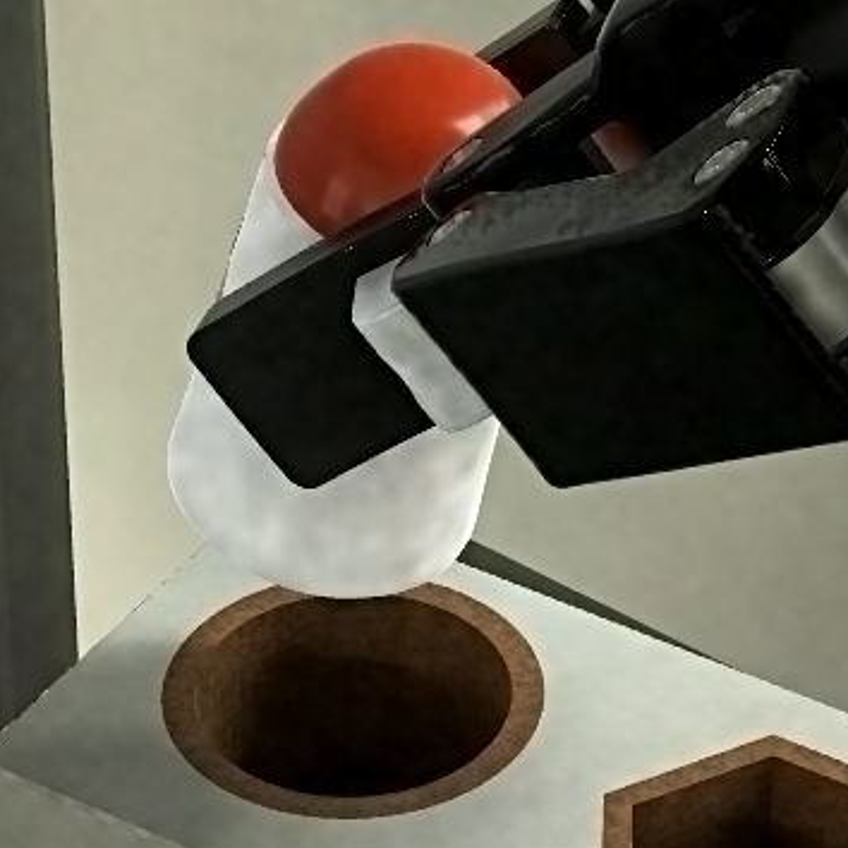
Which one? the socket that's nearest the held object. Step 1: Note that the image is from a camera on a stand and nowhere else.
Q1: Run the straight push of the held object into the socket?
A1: No. Tilt the held object's tail end 14 degrees to the left and 6 degrees further from the camera, pivoting on its leading end. Shift the held object 3 mm to the right and 4 mm nearer to the camera. Then slide it straight in.

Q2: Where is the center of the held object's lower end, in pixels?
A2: (318, 496)

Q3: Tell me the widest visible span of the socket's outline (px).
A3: 318

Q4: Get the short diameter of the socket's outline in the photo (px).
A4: 203

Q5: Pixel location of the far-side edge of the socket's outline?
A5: (349, 593)

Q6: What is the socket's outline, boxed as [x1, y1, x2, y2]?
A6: [194, 593, 512, 797]

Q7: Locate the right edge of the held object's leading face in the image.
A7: (468, 518)

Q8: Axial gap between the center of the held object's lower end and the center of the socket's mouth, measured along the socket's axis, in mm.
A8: 25 mm

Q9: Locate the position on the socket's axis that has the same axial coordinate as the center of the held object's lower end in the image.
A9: (347, 519)

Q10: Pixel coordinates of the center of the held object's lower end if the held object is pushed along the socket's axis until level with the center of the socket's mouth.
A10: (324, 669)
